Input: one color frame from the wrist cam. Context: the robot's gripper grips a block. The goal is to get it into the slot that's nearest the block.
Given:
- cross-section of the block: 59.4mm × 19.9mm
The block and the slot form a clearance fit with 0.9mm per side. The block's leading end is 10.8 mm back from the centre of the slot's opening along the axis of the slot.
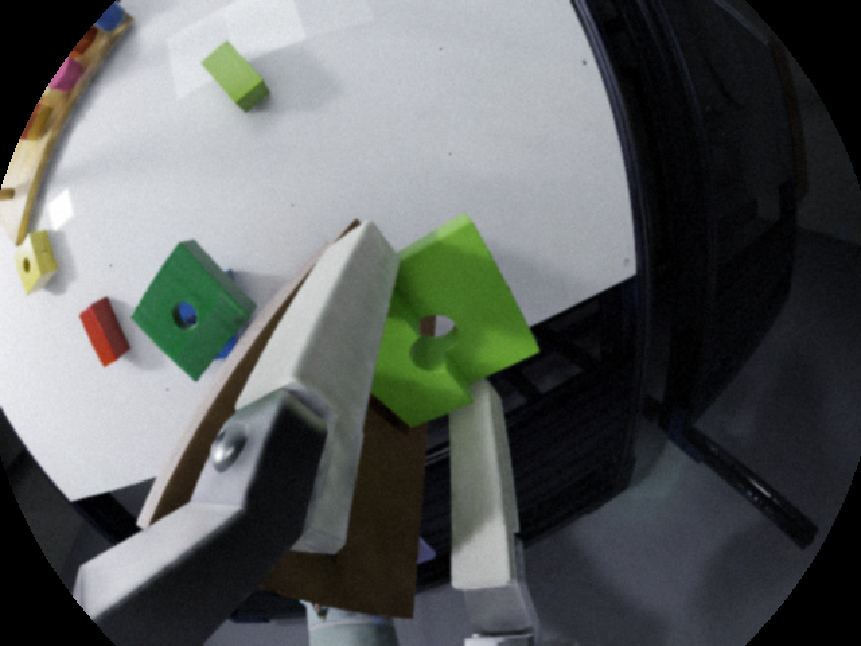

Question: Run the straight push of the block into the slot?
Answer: Not yet. Tilt the block's rear end 6° towards the camera, pivoting on its leading end. Twist it 3° clockwise, as seen from its rear end. Move the block 4 mm down in the image and 9 mm away from the camera. Then guide it straight in.
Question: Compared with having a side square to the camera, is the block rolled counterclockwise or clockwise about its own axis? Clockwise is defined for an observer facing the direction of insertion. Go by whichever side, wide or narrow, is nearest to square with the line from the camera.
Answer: counterclockwise
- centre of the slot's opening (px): [365, 381]
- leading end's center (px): [368, 368]
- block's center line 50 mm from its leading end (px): [486, 309]
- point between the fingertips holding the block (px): [429, 332]
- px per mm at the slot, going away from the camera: 1.4
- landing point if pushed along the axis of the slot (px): [349, 379]
